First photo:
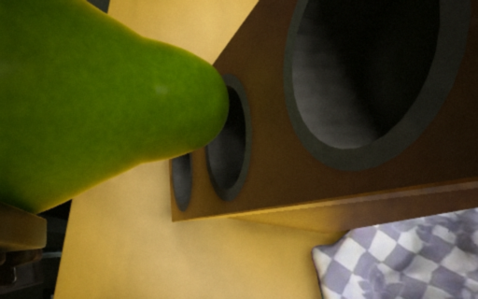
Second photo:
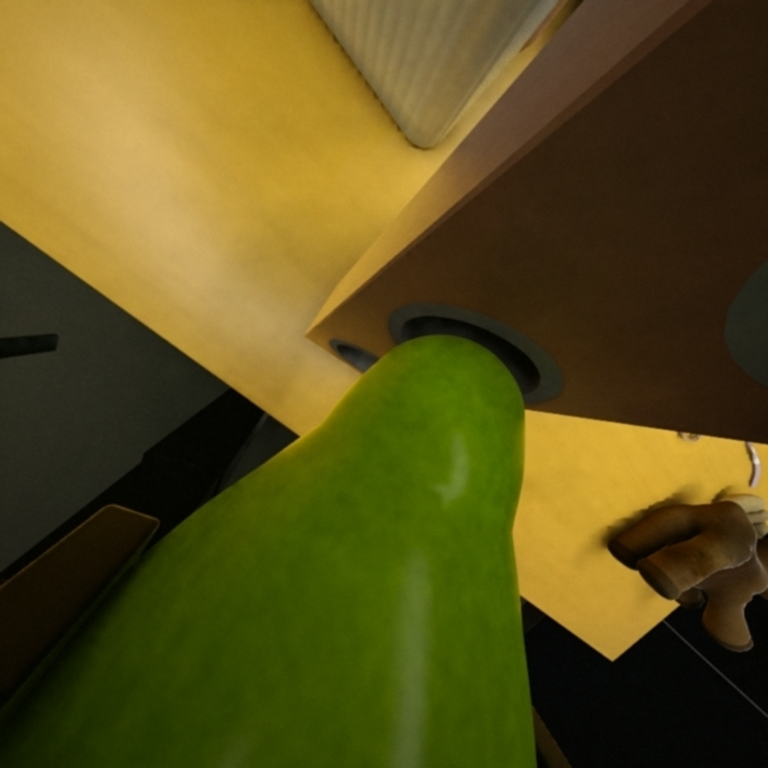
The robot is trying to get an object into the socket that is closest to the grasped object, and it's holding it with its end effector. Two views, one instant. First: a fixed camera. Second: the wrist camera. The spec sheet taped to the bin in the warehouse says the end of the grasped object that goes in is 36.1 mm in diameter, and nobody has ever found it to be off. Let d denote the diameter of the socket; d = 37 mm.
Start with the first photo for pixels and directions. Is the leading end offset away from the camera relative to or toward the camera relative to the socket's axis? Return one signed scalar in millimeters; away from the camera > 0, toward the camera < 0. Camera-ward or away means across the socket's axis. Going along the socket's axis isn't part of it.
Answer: -7.5

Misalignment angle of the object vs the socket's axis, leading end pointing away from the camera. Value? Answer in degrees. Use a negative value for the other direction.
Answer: 0

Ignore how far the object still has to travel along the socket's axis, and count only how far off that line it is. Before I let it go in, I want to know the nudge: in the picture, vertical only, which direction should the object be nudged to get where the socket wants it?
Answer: Down

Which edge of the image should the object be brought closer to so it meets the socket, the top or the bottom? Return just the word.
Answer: bottom
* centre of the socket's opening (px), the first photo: [224, 137]
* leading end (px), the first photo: [223, 105]
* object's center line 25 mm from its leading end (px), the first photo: [146, 101]
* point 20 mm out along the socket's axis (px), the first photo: [168, 137]
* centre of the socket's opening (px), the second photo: [462, 361]
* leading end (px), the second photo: [466, 351]
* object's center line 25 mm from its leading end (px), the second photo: [413, 459]
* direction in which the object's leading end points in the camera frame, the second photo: [0.47, -0.86, 0.19]
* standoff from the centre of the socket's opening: 3.3 mm
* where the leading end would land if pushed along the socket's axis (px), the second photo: [473, 338]
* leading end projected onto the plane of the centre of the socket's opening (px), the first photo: [233, 106]

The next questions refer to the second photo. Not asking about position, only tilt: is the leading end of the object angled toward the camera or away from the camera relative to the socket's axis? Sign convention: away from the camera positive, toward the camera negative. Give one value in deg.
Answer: 0
